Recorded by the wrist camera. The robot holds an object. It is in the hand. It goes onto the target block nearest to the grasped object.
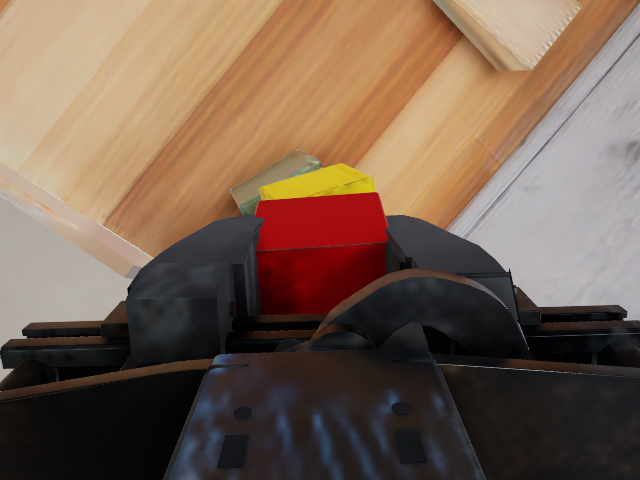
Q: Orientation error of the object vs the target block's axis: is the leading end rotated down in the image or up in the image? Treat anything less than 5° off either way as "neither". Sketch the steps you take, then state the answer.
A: Leading end at (322, 247)
20 mm back along its center line: (322, 286)
If it were straight, that would be at (346, 273)
The difference has a component of 13.0 px down in the image
At about 4.27 px/mm, that's 13.0 / 4.27 = 3.0 mm
Its back end leans asin(3.0 / 20) = 9° that way, so its leading end points up in the image
Final answer: Up
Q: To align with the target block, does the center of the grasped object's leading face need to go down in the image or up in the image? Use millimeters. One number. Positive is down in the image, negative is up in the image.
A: 2.3
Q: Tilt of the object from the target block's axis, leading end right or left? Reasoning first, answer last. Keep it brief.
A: Leading end at (322, 247)
20 mm back along its center line: (322, 286)
If it were straight, that would be at (346, 273)
The difference has a component of 22.7 px left
At about 4.36 px/mm, that's 22.7 / 4.36 = 5.2 mm
Its back end leans asin(5.2 / 20) = 15° that way, so its leading end points right
Final answer: Right
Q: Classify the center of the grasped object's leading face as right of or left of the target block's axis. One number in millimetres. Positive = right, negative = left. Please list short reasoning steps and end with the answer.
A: Leading end at (322, 247), target block at (338, 239)
Gap along the axis ≈ 13.3 mm
Pushed straight on, it lands at (309, 233)
Its miss has a component of 29.0 px left
Scale that way ≈ 3.47 px/mm
Offset = 29.0 / 3.47 = 8.4 mm
Final answer: -8.4
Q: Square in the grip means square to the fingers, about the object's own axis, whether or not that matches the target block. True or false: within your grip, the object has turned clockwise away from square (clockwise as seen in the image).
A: False
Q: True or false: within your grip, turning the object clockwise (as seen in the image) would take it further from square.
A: False
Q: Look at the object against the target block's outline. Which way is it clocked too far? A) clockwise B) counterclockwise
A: A
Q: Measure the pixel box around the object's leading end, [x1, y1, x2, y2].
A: [257, 191, 382, 298]
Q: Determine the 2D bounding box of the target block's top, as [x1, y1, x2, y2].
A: [275, 175, 394, 301]
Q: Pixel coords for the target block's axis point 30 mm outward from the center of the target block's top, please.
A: (376, 274)
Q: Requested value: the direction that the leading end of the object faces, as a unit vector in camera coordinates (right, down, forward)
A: [0.00, -0.42, 0.91]
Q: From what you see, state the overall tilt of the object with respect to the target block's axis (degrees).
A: 18°
